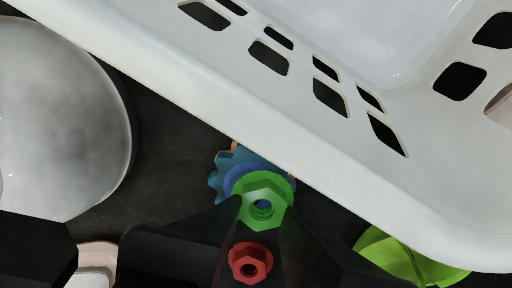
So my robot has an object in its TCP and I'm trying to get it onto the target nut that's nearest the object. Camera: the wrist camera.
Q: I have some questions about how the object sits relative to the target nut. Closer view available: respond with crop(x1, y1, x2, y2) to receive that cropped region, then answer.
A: crop(190, 120, 330, 260)
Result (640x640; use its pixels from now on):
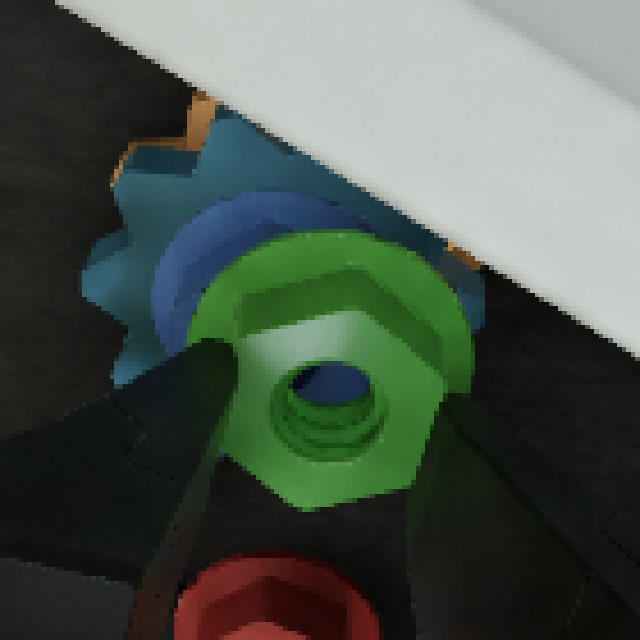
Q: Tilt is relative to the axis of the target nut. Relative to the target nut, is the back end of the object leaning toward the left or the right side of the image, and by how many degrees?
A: Toward the right side, 3 degrees
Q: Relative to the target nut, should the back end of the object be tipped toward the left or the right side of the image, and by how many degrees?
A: Toward the left side, 3 degrees
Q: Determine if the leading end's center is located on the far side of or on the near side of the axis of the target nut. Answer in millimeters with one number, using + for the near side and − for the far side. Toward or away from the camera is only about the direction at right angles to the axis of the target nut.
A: 5
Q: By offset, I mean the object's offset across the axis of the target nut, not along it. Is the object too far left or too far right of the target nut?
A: right
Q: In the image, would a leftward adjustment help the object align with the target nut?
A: Yes
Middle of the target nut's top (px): [270, 354]
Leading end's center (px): [329, 355]
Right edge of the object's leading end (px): [470, 373]
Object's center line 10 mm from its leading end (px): [328, 401]
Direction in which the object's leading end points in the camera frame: [0.02, -0.37, 0.93]
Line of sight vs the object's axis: 31°
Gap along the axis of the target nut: 6 mm
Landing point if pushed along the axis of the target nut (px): [332, 328]
